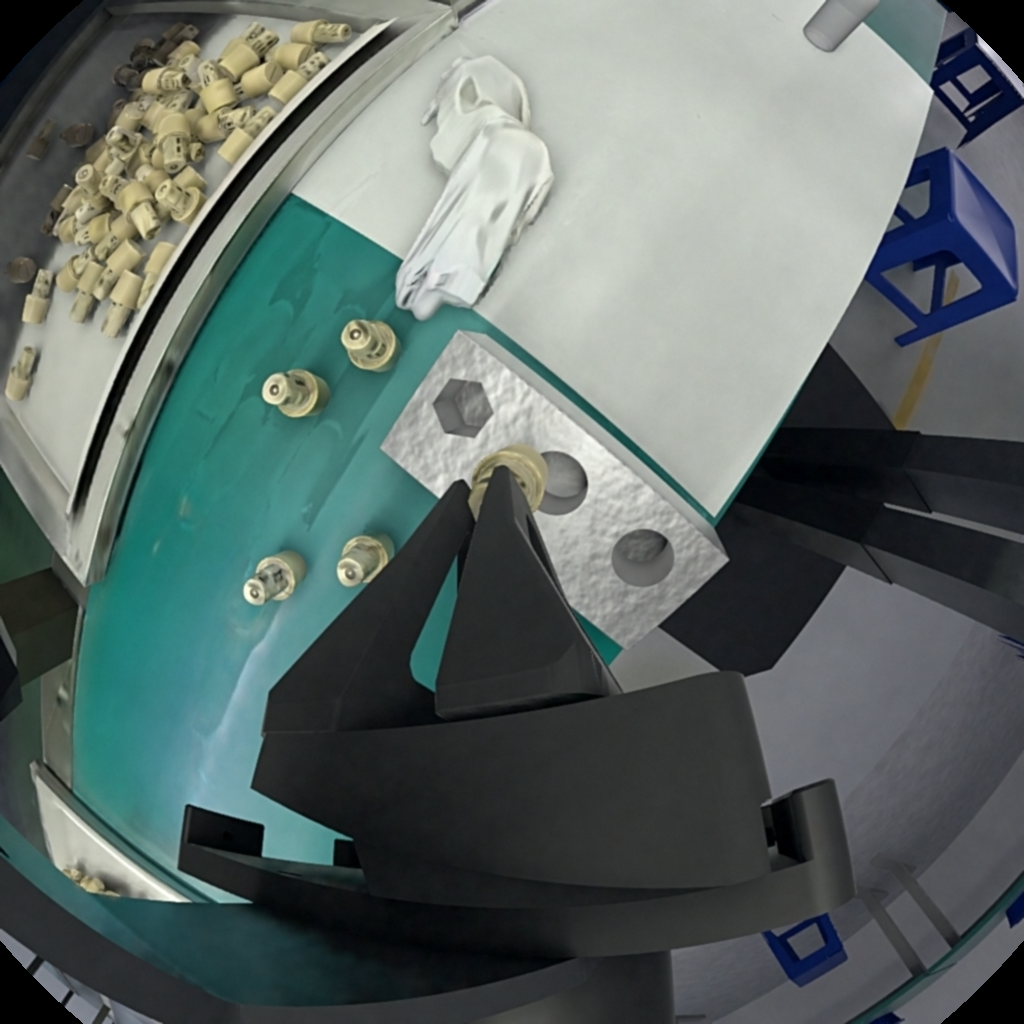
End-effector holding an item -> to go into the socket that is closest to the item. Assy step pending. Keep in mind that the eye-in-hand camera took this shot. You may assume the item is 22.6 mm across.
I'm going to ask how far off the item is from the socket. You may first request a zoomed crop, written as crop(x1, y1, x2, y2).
crop(450, 380, 630, 560)
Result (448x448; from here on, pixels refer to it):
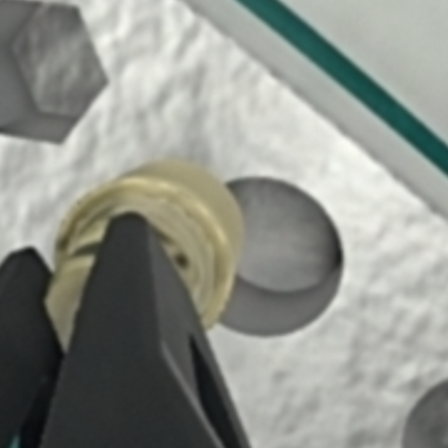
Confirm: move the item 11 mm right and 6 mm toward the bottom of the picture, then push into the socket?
Yes. It's already straight, so go ahead.
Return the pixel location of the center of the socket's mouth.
[260, 258]
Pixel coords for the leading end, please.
[173, 229]
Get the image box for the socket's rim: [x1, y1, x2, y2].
[179, 176, 343, 337]
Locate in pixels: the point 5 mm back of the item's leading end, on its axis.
[165, 238]
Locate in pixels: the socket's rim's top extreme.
[262, 175]
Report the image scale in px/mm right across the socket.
6.8
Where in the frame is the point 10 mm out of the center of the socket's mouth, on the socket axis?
[250, 277]
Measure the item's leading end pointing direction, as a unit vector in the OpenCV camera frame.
[0.22, -0.33, 0.92]
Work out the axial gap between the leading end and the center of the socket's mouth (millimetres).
10 mm
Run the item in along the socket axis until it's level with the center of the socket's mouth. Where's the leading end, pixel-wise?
[187, 213]
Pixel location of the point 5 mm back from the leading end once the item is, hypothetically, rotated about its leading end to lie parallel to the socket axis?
[165, 238]
